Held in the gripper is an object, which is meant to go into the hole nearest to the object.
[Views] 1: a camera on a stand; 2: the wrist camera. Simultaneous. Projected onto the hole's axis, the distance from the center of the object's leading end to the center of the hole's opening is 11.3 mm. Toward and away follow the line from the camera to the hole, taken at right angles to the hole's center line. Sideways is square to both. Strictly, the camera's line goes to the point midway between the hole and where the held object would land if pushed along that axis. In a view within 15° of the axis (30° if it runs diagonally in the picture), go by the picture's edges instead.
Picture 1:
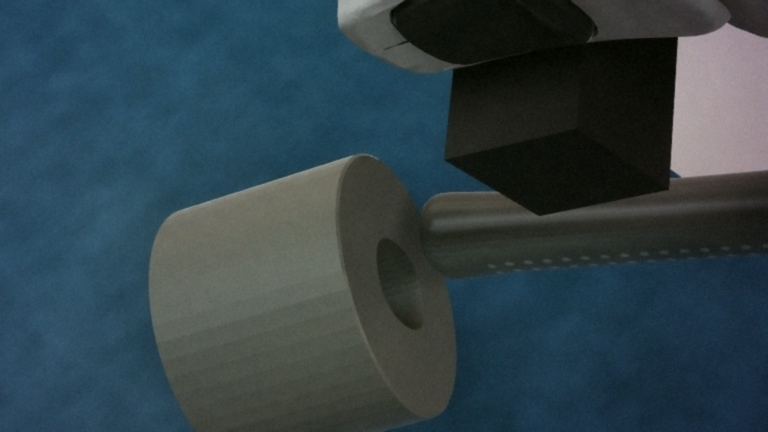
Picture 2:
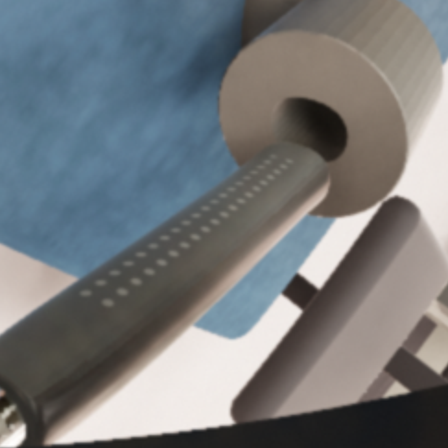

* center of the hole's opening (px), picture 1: (400, 284)
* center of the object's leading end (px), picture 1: (437, 237)
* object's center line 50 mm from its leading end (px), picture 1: (640, 222)
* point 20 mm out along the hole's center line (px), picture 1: (478, 261)
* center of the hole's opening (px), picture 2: (308, 130)
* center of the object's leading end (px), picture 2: (295, 171)
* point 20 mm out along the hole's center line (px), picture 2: (282, 161)
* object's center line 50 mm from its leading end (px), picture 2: (223, 232)
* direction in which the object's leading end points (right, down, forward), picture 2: [0.56, -0.28, 0.78]
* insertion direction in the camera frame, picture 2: [0.57, -0.47, 0.67]
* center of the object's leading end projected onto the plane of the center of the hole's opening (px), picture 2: (309, 153)
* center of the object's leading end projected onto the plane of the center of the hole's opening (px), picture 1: (394, 250)

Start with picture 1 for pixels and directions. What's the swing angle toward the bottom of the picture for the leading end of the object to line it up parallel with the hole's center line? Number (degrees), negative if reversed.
11.1

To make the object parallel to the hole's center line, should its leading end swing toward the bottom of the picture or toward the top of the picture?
down

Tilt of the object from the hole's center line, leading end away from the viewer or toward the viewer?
away

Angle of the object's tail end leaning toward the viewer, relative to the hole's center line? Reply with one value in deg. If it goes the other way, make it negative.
6.3

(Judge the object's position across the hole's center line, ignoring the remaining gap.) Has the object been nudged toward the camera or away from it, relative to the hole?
Away from it

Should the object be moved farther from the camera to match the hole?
No
